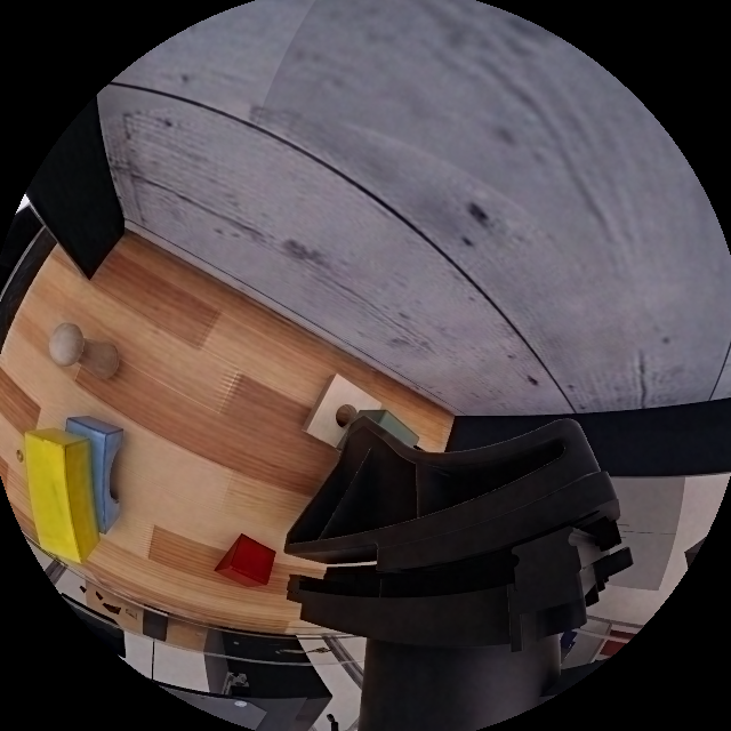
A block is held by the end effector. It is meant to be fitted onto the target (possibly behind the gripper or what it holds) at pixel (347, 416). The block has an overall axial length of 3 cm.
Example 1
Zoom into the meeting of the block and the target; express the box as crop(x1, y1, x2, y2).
crop(270, 350, 450, 530)
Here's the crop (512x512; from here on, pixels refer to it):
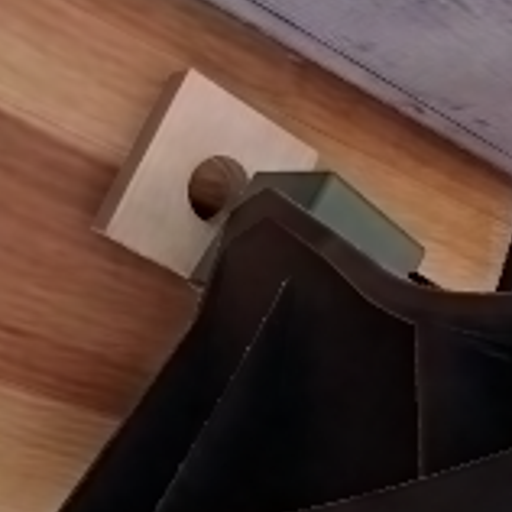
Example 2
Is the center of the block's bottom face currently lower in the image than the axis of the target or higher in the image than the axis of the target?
lower
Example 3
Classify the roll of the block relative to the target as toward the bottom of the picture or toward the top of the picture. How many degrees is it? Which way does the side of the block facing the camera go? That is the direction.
8° up
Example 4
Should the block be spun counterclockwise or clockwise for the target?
Counterclockwise
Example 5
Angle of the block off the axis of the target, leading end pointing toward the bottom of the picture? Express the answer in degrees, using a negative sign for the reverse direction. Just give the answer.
1
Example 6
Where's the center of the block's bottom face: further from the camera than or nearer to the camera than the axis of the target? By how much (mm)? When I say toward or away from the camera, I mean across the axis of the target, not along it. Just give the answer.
5 mm further
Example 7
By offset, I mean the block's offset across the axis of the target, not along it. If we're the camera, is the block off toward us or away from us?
away from us
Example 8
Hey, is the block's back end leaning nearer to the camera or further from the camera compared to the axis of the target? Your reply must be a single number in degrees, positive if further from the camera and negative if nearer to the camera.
0
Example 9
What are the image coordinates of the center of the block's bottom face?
[268, 260]
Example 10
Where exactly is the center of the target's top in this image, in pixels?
[220, 190]
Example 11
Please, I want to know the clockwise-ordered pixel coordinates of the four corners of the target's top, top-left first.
[190, 66], [321, 151], [251, 307], [105, 233]
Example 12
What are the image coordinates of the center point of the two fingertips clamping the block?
[309, 231]
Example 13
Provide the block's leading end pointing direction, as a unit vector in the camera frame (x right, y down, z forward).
[-0.51, 0.14, 0.85]
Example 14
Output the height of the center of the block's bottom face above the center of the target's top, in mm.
19
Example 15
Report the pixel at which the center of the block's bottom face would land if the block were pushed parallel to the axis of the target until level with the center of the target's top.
[228, 250]
